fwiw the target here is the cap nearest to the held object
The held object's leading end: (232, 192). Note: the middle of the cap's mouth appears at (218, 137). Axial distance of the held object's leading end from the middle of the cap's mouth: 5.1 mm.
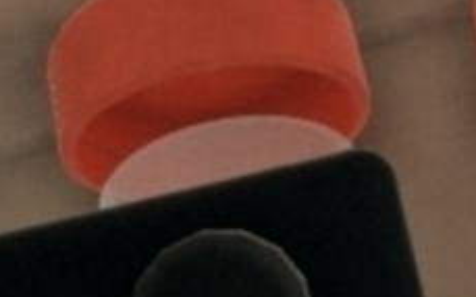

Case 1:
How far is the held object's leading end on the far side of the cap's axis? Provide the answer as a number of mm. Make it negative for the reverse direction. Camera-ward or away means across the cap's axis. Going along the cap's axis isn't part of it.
4
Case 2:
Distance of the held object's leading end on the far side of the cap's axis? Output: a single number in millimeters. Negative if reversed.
4
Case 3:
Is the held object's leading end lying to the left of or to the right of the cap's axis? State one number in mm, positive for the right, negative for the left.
0
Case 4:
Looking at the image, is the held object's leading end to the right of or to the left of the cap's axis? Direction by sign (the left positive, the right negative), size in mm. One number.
0
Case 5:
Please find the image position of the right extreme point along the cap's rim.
(359, 111)
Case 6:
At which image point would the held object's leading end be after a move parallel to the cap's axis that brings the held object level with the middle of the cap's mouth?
(224, 151)
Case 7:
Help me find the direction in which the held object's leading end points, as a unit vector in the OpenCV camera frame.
[-0.21, -0.90, 0.38]
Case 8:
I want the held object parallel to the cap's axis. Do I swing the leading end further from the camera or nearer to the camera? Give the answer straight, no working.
Nearer
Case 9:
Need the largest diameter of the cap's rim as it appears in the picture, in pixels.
288
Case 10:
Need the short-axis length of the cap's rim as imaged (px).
126
